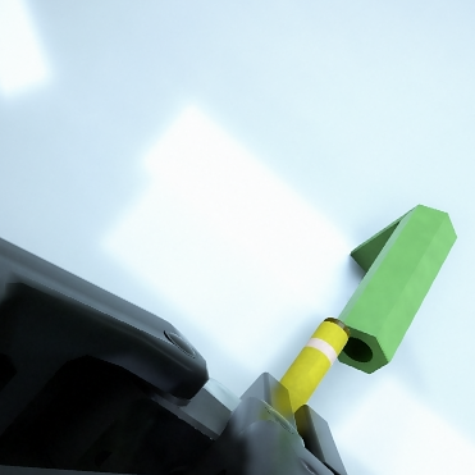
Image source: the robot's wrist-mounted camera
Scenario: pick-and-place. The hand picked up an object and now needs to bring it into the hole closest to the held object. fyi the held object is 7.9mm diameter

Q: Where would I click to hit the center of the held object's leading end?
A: (337, 327)
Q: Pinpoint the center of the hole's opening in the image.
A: (356, 349)
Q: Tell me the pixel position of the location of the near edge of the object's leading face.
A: (341, 320)
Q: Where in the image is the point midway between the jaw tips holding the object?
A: (264, 434)
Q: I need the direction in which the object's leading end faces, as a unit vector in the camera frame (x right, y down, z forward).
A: [0.53, -0.66, 0.53]
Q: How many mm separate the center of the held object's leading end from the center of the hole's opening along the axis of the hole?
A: 2.4 mm
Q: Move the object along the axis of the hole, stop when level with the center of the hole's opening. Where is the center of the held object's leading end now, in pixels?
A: (341, 321)
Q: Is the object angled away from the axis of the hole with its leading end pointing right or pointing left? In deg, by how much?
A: 2° right
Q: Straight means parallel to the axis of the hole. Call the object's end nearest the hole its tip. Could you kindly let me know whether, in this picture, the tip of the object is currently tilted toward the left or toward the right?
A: The tip is tilted toward the right.
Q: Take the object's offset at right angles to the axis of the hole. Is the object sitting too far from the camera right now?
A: No
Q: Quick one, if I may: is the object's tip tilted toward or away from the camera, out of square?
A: Toward
